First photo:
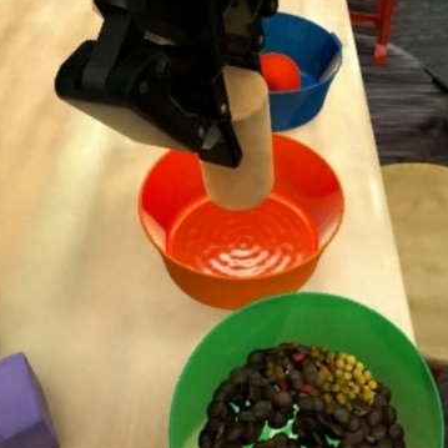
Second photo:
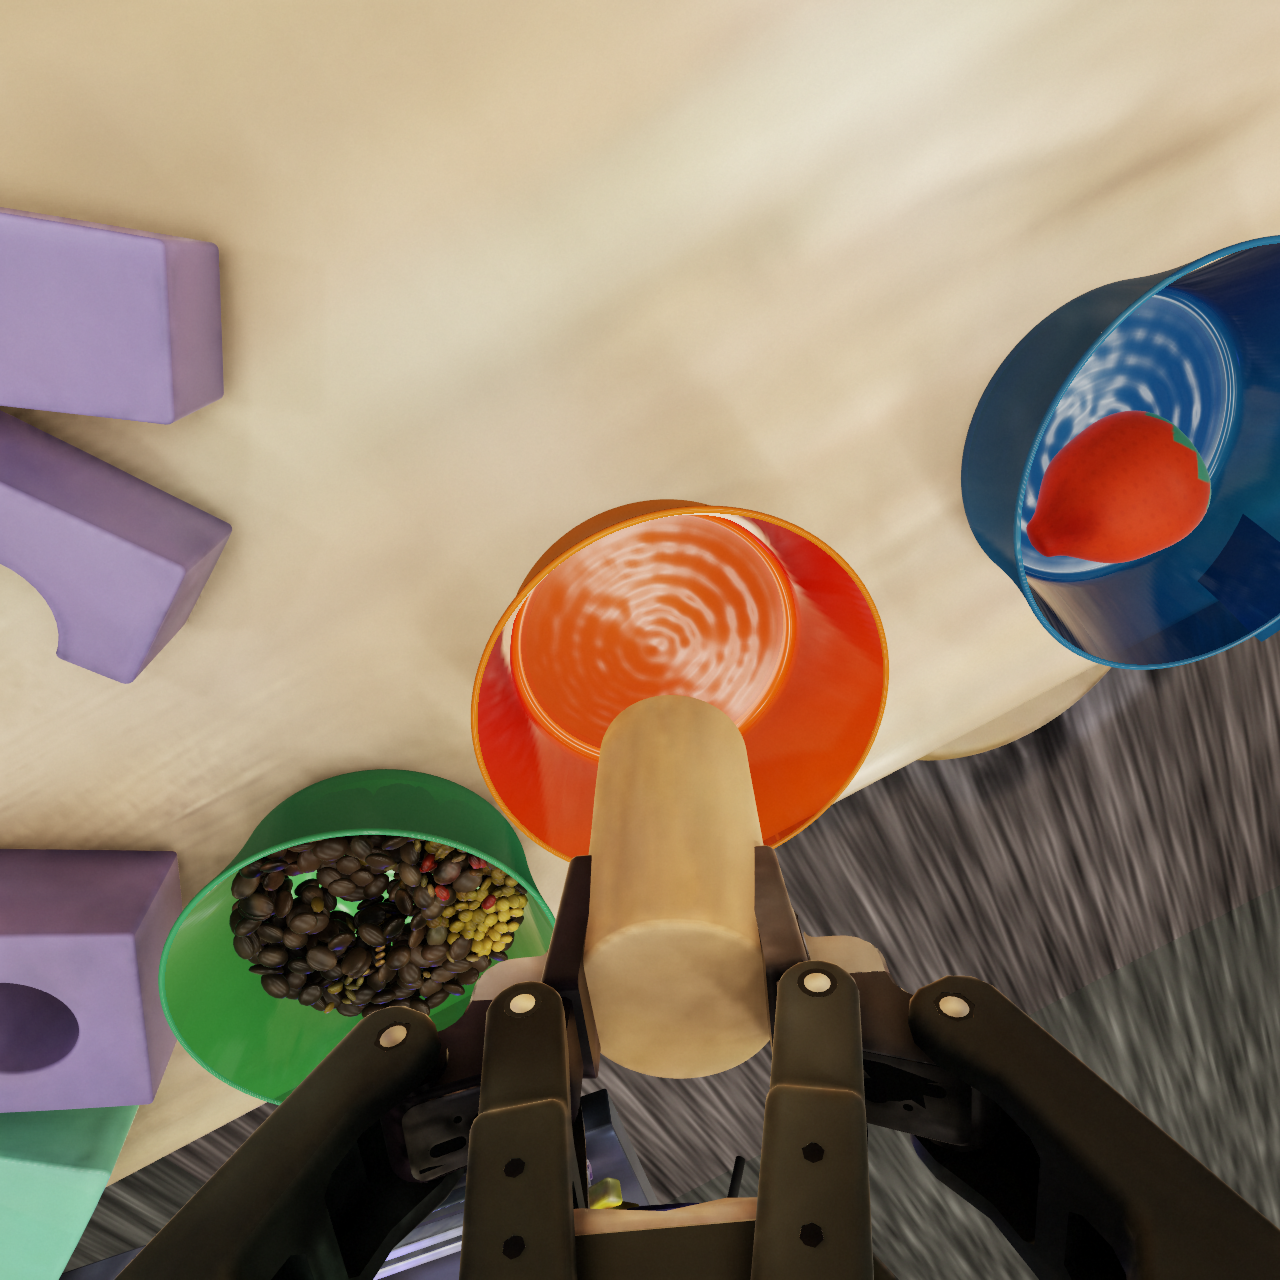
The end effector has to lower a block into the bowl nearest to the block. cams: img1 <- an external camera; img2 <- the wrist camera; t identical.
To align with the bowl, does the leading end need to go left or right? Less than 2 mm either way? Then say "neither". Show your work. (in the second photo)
Leading end at (673, 757), bowl at (689, 714)
Gap along the axis ≈ 18.7 mm
Pushed straight in, it lands at (659, 720)
Its miss has a component of 29.7 px left
Scale that way ≈ 3.54 px/mm
Offset = 29.7 / 3.54 = 8.4 mm
Answer: Right
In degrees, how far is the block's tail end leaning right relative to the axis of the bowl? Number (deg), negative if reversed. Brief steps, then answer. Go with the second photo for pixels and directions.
Leading end at (673, 757)
50 mm back along its center line: (670, 895)
If it were straight, that would be at (723, 892)
The difference has a component of 50.0 px left
At about 4.88 px/mm, that's 50.0 / 4.88 = 10.2 mm
Its tail end leans asin(10.2 / 50) = 12° that way, so its leading end points right
Answer: -12
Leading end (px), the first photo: (239, 182)
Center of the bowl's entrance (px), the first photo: (245, 194)
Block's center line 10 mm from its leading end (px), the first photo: (238, 172)
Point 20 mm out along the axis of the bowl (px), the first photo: (245, 170)
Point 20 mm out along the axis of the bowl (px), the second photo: (706, 753)
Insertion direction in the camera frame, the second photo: [-0.17, -0.42, 0.89]
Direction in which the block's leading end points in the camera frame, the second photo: [0.05, -0.43, 0.90]
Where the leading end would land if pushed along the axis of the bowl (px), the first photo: (239, 204)
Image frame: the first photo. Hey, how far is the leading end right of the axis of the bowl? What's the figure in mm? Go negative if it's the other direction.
-3.2
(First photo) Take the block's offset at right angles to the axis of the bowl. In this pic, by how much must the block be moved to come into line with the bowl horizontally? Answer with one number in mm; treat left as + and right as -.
-3.2 mm
